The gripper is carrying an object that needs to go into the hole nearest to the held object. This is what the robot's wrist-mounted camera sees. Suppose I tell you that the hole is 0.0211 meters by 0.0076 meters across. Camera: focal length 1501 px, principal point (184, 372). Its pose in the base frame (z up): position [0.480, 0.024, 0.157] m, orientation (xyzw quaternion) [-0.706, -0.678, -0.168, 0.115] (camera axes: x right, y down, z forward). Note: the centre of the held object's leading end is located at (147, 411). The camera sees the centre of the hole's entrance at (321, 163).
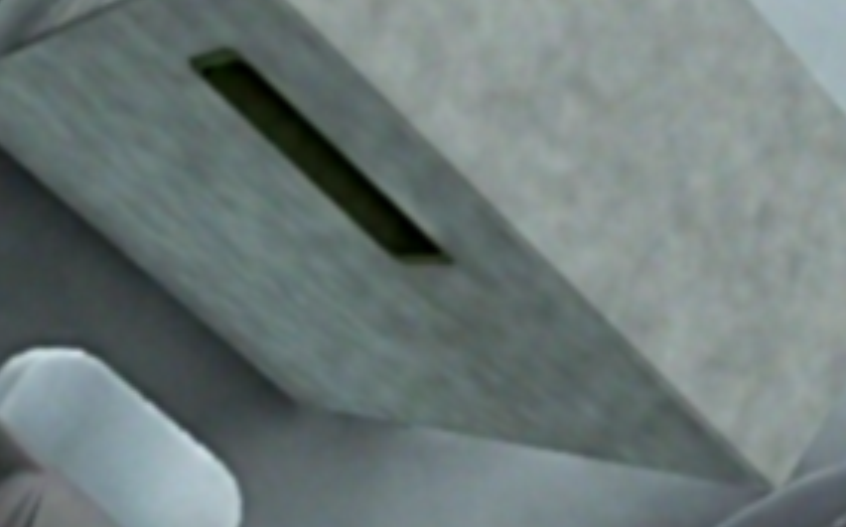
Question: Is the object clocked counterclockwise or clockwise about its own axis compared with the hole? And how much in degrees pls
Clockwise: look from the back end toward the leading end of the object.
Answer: 1° clockwise
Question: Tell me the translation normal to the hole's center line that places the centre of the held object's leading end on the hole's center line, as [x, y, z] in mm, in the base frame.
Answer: [-0.1, -0.2, -0.5]
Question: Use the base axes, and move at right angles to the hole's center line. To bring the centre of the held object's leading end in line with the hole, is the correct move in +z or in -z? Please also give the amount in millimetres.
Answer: 0.5 mm -z
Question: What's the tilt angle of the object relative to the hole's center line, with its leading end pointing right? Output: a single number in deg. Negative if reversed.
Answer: -2
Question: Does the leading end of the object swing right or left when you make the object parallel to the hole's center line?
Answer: right
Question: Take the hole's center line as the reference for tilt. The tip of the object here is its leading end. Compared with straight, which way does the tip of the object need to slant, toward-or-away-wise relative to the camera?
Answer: Toward the camera
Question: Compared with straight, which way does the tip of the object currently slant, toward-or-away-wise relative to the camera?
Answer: Away from the camera
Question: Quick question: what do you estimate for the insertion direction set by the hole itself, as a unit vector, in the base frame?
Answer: [-0.76, 0.65, 0.00]
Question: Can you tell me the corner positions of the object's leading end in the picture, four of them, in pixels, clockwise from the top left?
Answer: (36, 334), (70, 332), (256, 487), (215, 482)
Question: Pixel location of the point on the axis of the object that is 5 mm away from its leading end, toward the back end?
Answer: (107, 470)
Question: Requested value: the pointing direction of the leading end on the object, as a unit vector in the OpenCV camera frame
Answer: [0.54, -0.80, 0.28]
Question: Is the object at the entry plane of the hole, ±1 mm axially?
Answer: no
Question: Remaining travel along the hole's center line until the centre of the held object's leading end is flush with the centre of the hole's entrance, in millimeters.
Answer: 22.3 mm
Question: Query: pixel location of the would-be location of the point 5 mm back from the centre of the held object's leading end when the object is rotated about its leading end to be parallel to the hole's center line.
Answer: (104, 469)
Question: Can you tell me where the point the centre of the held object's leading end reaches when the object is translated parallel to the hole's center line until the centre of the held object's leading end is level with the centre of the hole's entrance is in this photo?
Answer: (326, 164)
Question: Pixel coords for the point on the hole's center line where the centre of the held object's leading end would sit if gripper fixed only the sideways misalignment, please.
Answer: (142, 409)
